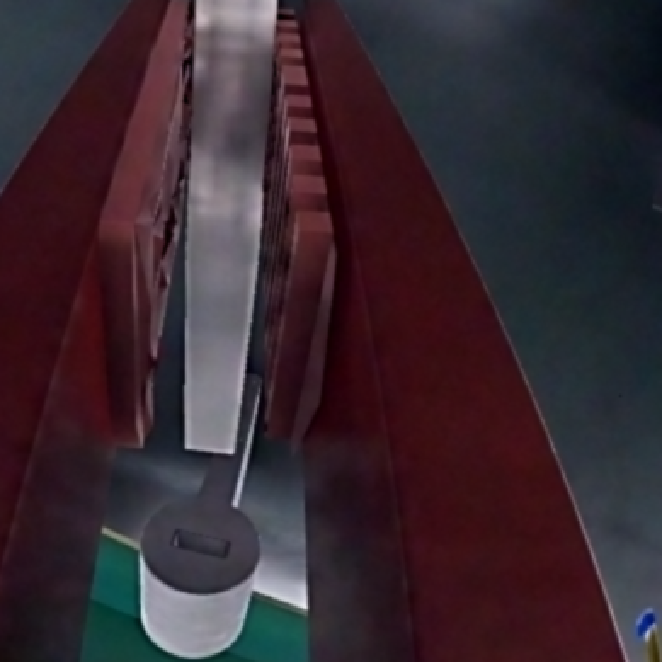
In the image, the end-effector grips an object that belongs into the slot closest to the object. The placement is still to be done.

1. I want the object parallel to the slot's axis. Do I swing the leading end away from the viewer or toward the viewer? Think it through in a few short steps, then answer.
Leading end at [209, 446]
50 mm back along its center line: [228, 203]
If it were straight, that would be at [235, 188]
The difference has a component of 14.9 px toward the viewer
At about 3.98 px/mm, that's 14.9 / 3.98 = 3.7 mm
Its tail end leans asin(3.7 / 50) = 4° that way, so its leading end points away from the viewer
So: Toward

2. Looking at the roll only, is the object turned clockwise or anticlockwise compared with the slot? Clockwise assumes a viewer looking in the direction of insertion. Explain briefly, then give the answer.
Across its leading end, its midline runs from [185, 443] to [234, 449]
Matched to the slot, that would run from [185, 441] to [234, 452]
So it's rolled about 8° anticlockwise
So: Anticlockwise

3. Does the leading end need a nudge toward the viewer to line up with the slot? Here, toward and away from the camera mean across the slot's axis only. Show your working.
Leading end at [209, 446], slot at [200, 543]
Gap along the axis ≈ 28.9 mm
Pushed straight in, it lands at [200, 535]
Its miss has a component of 8.1 px away from the viewer
Scale that way ≈ 4.12 px/mm
Offset = 8.1 / 4.12 = 2.0 mm
So: Yes
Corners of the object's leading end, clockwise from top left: [186, 439], [235, 444], [234, 454], [184, 448]
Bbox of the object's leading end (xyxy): [184, 439, 235, 454]
